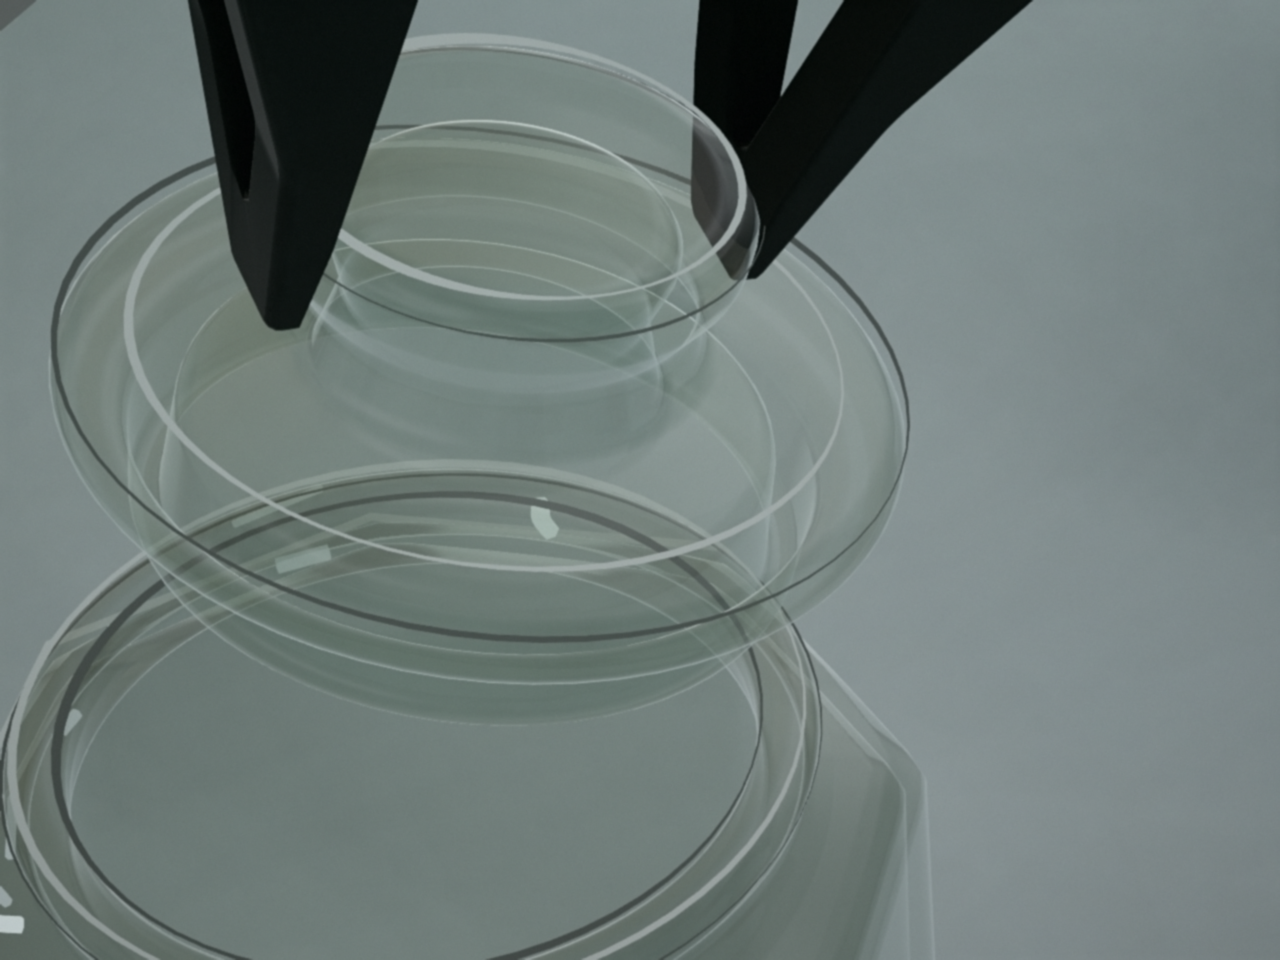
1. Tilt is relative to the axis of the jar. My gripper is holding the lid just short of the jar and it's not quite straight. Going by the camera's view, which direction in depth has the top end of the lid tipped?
Away from the camera

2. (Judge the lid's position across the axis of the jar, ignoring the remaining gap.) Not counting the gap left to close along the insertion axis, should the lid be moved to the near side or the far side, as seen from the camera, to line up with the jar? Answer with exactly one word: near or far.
near

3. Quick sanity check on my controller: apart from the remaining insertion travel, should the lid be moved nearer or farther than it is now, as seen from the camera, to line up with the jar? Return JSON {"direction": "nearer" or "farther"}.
{"direction": "nearer"}

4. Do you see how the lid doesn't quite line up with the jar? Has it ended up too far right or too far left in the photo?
It's ended up too far right.

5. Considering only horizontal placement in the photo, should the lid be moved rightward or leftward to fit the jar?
It should be moved leftward.

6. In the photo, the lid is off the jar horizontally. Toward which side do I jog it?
The left side

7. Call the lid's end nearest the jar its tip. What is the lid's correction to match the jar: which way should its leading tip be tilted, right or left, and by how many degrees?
Right, 12 degrees

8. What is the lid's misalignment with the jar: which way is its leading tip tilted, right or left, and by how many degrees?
Left, 12 degrees

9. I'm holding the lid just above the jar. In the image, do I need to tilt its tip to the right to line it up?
Yes
